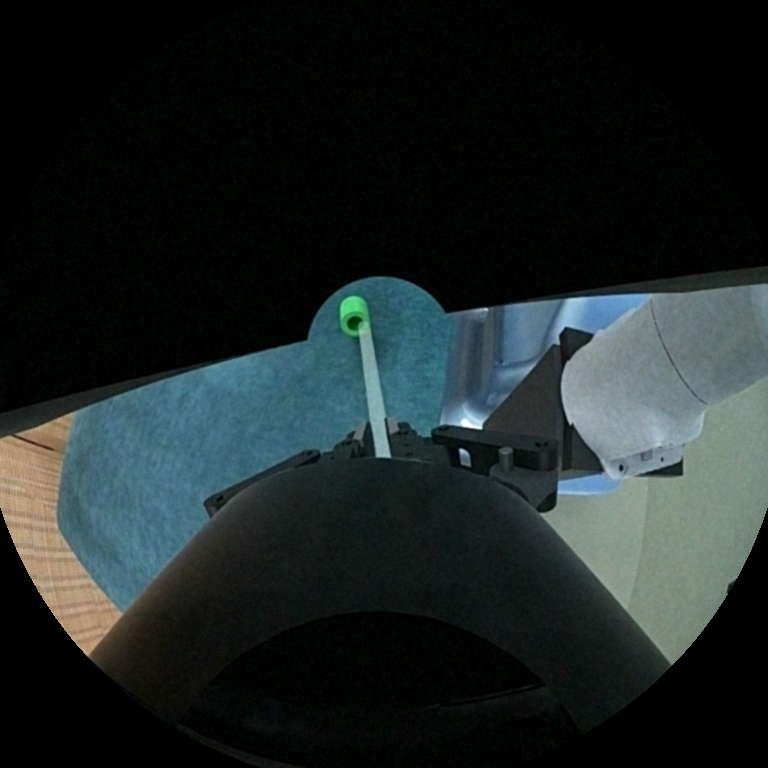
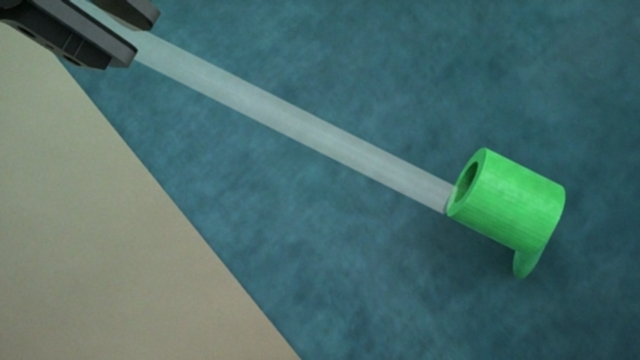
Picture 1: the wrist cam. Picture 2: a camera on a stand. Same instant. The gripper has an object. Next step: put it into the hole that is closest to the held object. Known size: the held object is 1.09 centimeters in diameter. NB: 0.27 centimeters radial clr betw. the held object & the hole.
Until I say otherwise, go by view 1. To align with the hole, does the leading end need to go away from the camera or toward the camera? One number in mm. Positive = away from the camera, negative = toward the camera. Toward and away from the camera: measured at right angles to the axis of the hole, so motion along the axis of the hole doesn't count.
-3.2
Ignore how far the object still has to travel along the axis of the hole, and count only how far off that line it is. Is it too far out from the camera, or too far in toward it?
Too far out from the camera, 3.2 mm.
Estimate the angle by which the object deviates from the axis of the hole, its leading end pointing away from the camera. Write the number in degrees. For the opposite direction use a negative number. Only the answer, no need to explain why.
0
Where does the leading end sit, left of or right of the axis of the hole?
Right
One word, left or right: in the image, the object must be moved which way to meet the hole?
left
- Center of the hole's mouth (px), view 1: x=355, y=323
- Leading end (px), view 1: x=364, y=326
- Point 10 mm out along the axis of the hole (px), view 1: x=355, y=329
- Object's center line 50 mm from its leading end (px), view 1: x=369, y=359
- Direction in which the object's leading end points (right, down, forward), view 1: [-0.14, -0.71, 0.69]
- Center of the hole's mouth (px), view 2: x=465, y=182
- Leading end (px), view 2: x=450, y=200
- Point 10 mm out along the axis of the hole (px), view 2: x=440, y=169
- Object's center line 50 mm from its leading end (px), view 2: x=326, y=138
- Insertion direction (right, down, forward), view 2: [0.89, 0.45, 0.02]
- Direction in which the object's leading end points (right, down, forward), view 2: [0.89, 0.45, 0.02]
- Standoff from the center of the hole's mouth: 1.5 mm
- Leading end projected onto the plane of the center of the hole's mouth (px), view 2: x=453, y=202
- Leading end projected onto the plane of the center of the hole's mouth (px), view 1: x=363, y=325
